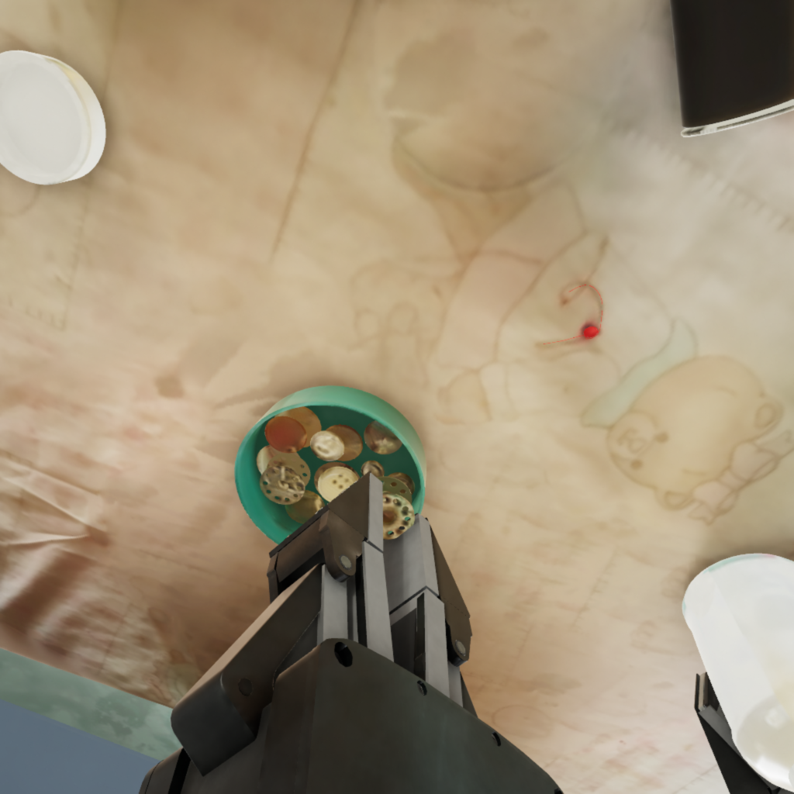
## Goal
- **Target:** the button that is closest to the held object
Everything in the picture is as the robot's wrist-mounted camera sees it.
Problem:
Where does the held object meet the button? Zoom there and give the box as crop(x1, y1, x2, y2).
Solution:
crop(290, 380, 470, 560)
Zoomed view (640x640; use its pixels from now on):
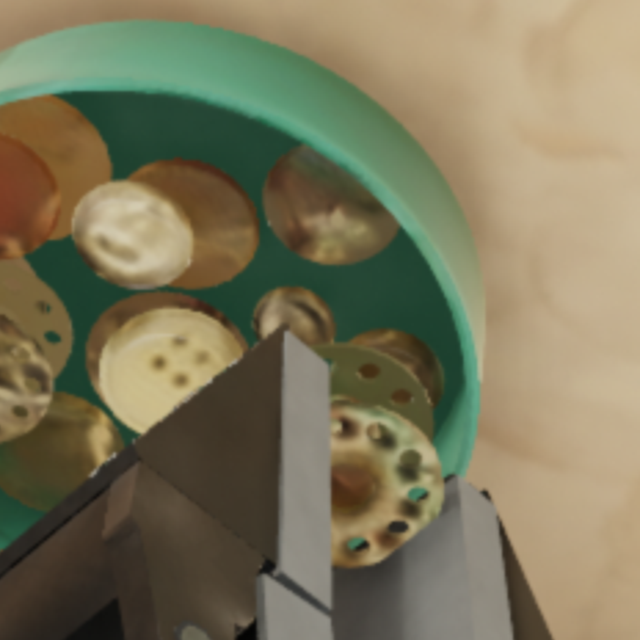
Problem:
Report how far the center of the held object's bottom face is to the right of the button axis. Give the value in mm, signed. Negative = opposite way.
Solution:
6
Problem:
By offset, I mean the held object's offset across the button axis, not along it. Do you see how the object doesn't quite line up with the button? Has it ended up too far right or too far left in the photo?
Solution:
It's ended up too far right.
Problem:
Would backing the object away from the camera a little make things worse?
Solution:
Yes
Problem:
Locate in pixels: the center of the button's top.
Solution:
[331, 207]
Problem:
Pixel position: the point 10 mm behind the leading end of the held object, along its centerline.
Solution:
[340, 481]
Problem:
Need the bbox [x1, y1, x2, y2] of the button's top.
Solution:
[261, 144, 402, 268]
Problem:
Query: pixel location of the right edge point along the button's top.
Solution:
[402, 223]
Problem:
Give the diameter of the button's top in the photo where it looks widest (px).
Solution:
142 px
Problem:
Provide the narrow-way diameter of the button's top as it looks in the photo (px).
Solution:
122 px
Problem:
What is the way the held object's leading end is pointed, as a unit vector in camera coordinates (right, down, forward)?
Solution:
[-0.03, -0.44, 0.90]
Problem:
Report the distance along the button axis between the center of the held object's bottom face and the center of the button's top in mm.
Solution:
40 mm
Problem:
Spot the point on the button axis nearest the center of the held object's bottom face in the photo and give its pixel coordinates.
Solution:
[285, 393]
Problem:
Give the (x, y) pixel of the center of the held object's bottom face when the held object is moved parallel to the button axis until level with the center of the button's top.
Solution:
[377, 232]
